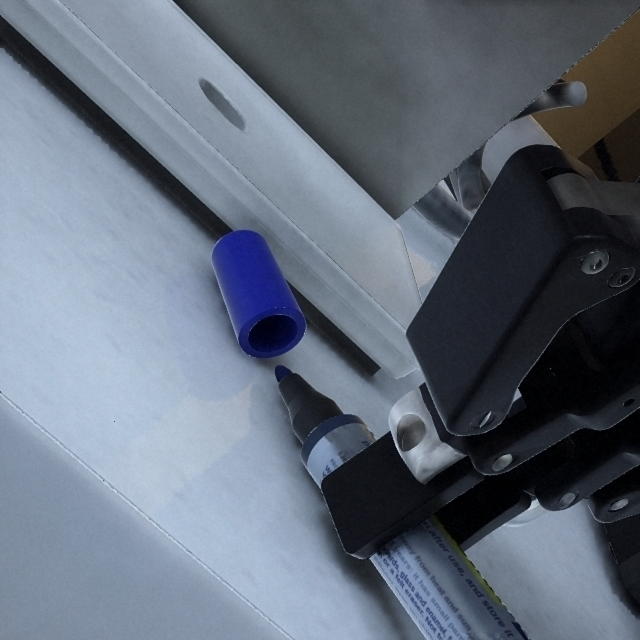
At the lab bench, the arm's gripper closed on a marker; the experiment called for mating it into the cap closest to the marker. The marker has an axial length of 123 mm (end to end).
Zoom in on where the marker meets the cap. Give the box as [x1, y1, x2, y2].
[190, 260, 390, 460]
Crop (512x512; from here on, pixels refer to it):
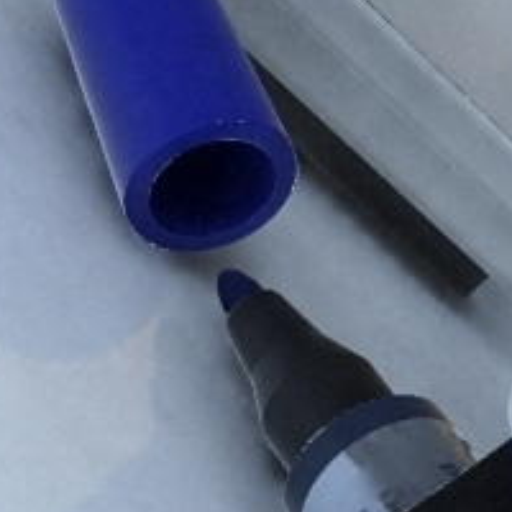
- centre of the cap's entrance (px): [212, 188]
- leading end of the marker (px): [223, 273]
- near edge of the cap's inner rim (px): [195, 146]
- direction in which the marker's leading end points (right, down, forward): [-0.48, -0.60, 0.65]
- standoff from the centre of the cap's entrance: 4 mm
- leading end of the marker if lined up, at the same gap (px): [224, 216]

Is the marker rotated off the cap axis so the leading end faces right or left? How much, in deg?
left, 11°

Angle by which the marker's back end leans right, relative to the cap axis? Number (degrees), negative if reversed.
+11

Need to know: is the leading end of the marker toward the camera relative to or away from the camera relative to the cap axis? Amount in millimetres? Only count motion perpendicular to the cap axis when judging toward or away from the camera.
away, 8 mm

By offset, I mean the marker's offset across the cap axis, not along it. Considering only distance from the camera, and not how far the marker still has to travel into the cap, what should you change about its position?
Move it closer to the camera
